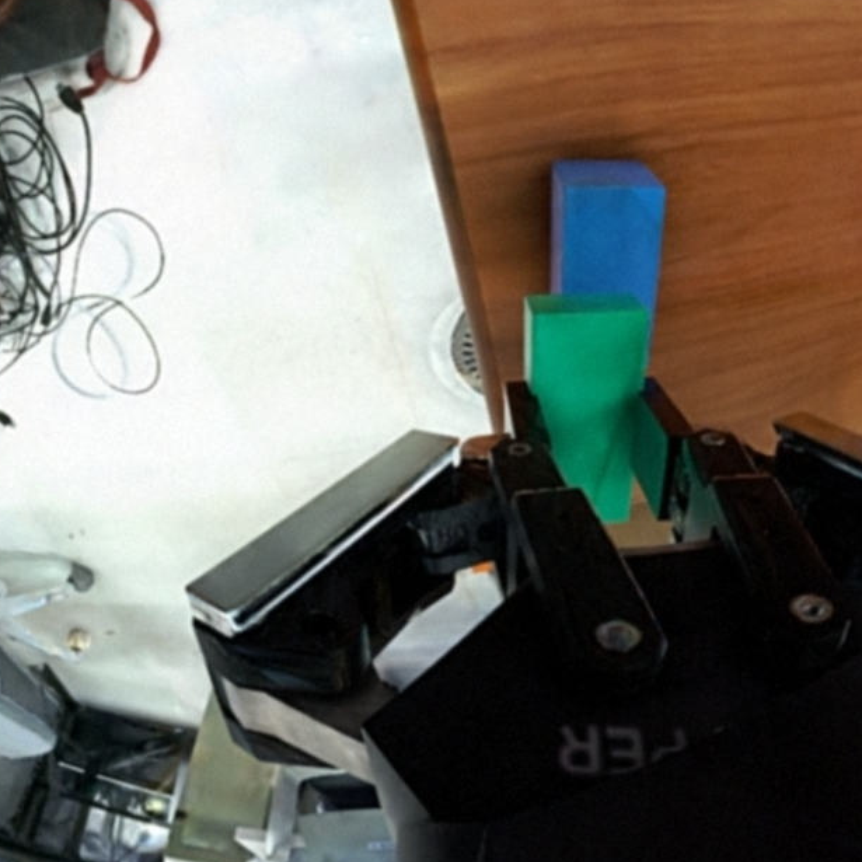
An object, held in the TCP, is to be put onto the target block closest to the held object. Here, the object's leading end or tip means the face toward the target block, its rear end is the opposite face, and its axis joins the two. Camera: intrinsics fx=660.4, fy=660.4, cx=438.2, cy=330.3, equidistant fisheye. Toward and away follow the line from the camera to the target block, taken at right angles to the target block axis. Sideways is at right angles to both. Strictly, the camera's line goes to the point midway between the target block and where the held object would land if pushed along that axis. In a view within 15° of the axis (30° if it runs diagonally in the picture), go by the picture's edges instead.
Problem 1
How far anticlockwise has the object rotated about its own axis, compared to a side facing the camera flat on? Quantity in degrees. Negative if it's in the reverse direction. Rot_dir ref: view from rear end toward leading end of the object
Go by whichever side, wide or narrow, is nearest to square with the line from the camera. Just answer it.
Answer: -21.9

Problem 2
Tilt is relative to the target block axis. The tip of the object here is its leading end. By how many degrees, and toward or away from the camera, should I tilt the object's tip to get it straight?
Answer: 7.5 degrees, toward the camera.

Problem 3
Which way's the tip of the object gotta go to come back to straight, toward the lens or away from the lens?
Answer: Toward

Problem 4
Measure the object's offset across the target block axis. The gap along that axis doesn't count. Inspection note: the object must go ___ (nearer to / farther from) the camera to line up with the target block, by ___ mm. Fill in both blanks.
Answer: Nearer to, 15 mm

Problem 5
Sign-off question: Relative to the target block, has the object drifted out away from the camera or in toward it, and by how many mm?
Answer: Out away from the camera, 15 mm

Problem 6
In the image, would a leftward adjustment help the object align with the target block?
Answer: No

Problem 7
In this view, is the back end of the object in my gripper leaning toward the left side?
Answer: No

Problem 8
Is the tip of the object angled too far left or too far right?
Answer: Too far left
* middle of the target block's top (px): (610, 284)
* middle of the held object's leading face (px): (575, 401)
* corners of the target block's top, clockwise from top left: (563, 185), (667, 186), (648, 369), (557, 371)
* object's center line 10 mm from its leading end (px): (582, 419)
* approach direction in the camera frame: [0.05, -0.48, 0.87]

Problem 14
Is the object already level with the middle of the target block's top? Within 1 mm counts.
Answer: no
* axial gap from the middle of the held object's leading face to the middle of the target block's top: 3.0 cm
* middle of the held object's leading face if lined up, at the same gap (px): (631, 334)
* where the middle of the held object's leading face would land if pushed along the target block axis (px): (562, 345)
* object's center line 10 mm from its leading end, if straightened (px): (580, 424)
